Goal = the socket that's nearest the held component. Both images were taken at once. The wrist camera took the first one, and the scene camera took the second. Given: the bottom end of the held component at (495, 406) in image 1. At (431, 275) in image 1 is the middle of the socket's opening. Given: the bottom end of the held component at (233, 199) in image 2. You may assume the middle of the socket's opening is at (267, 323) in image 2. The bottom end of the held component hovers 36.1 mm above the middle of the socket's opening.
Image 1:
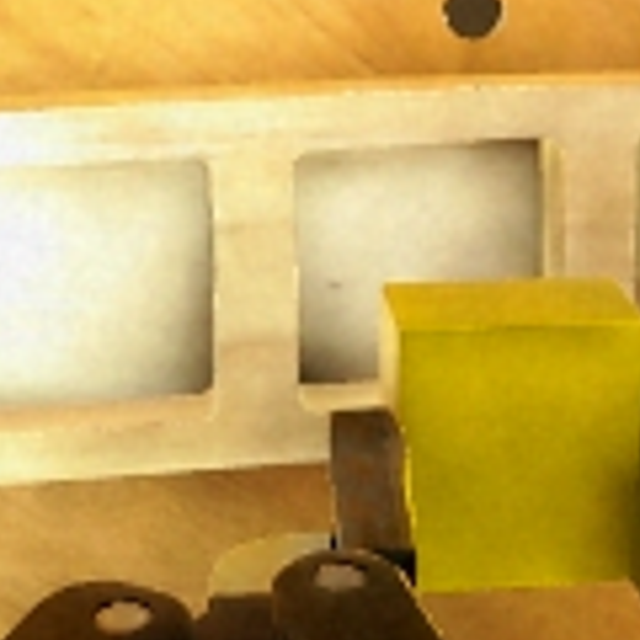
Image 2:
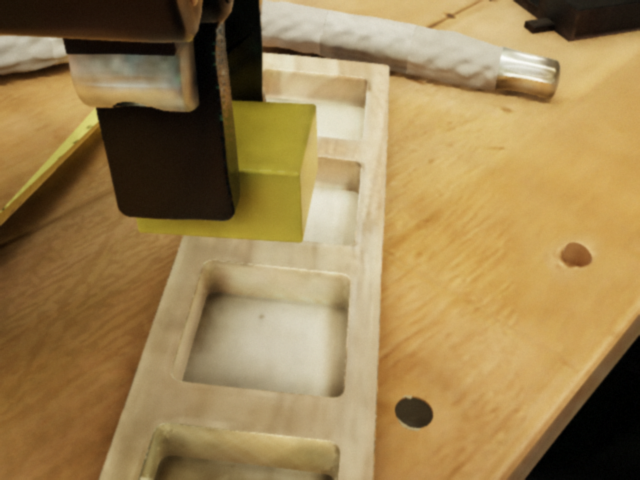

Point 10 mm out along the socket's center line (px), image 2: (269, 294)
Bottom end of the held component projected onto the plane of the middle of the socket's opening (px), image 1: (428, 330)
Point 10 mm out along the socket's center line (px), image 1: (448, 291)
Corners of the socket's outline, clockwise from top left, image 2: (204, 259), (352, 275), (343, 399), (168, 380)

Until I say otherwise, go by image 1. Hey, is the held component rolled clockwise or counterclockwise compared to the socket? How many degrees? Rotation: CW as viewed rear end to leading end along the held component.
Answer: 1° clockwise

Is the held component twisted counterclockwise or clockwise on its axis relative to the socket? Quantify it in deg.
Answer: 1° clockwise
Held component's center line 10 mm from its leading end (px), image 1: (511, 439)

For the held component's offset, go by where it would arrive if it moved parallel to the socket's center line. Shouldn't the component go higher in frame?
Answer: Yes

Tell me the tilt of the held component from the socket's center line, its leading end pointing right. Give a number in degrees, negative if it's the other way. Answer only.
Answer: 4

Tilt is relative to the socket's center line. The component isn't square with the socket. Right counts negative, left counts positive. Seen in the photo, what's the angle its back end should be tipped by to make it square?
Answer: -4°
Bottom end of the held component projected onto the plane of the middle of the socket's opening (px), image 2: (234, 318)

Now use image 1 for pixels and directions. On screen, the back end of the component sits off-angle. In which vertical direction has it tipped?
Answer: Down

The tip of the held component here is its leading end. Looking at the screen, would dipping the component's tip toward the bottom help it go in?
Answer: Yes
